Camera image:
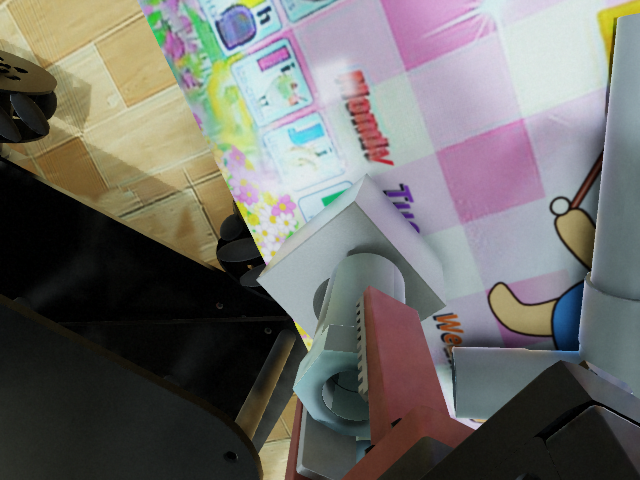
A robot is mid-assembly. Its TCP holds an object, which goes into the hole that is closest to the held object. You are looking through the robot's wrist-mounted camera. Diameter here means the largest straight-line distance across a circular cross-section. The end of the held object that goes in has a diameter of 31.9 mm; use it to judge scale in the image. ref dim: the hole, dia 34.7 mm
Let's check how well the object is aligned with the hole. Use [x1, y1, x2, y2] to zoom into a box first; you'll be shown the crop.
[140, 90, 490, 440]
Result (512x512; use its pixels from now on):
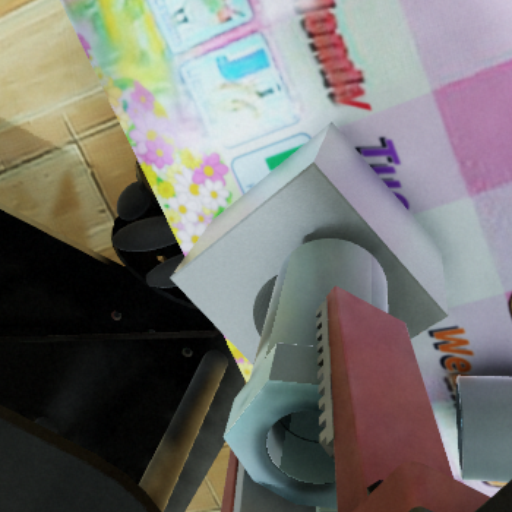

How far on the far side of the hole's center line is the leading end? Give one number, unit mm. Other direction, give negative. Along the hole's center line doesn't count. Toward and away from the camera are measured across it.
-19

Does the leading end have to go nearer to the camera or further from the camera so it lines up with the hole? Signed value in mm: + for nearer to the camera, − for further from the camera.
-19

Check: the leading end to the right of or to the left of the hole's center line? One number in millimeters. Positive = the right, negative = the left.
+5

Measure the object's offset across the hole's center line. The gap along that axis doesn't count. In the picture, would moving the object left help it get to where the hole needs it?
Yes

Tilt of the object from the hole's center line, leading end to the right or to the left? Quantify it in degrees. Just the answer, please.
left, 3°

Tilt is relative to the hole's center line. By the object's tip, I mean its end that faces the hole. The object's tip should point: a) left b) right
b

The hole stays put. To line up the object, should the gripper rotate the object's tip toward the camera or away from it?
Rotate the tip 2° away from the camera.

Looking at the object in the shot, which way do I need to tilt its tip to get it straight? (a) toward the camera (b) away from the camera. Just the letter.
b

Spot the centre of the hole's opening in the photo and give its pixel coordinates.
(306, 318)

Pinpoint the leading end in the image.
(331, 288)

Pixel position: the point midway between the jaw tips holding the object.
(317, 372)

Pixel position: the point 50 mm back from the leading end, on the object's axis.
(318, 402)

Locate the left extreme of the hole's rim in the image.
(253, 304)

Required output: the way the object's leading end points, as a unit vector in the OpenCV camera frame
[0.15, -0.41, 0.90]

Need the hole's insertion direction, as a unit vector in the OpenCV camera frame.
[0.20, -0.37, 0.91]

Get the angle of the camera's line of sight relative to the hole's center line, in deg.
31°

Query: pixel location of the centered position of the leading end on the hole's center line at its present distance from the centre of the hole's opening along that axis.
(301, 337)

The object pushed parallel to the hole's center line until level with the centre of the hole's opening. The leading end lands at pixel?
(335, 270)
